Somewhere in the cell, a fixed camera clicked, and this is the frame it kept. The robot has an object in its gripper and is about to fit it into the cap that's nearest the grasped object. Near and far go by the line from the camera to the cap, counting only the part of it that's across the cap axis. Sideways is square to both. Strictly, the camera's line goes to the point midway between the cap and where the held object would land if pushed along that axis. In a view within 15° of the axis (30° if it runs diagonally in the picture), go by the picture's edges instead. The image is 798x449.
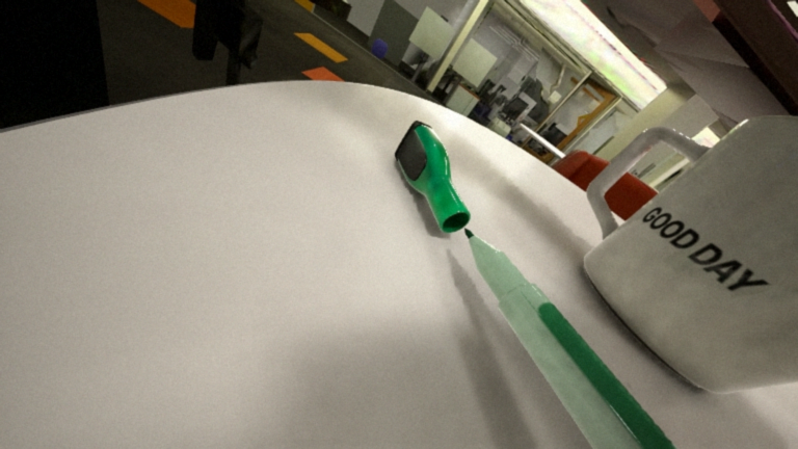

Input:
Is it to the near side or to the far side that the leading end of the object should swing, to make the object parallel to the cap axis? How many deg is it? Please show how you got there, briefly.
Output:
If it were straight, the object would be seen about 59° from end-on
It's seen about 54° from end-on
Its back end leans 59 - 54 = 5° to the near side, so its leading end points to the far side
Answer: near side, 5°
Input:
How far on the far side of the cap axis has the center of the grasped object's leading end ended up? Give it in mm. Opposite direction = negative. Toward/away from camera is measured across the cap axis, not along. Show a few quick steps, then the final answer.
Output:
Leading end at (464, 227), cap at (455, 222)
Gap along the axis ≈ 3.8 mm
Pushed straight in, it lands at (459, 218)
Its miss has a component of 1.9 px to the near side
Scale that way ≈ 1.76 px/mm
Offset = 1.9 / 1.76 = 1.1 mm
Answer: -1.1
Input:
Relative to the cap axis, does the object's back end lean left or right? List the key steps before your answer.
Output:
Leading end at (464, 227)
50 mm back along its center line: (614, 423)
If it were straight, that would be at (579, 433)
The difference has a component of 35.0 px right
At about 6.09 px/mm, that's 35.0 / 6.09 = 5.7 mm
Its back end leans asin(5.7 / 50) = 7° that way, so its leading end points left
Answer: right
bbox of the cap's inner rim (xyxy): [442, 212, 468, 231]
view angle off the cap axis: 57°
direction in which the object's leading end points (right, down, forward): [-0.32, -0.64, 0.70]
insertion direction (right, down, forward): [-0.26, -0.74, 0.61]
